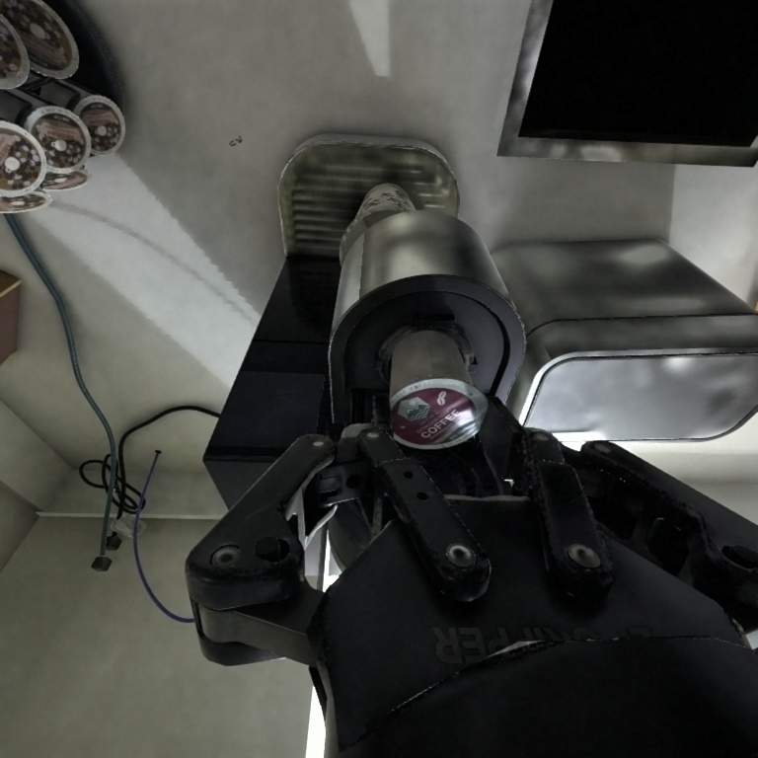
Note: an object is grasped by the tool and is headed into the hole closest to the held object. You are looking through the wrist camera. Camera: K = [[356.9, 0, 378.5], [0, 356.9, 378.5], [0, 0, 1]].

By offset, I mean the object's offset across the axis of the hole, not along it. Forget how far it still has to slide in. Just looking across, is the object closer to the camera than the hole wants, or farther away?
closer

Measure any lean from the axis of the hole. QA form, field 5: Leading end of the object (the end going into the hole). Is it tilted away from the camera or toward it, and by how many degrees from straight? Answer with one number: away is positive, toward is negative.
2°

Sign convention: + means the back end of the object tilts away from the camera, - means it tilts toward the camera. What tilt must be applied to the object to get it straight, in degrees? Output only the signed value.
+2
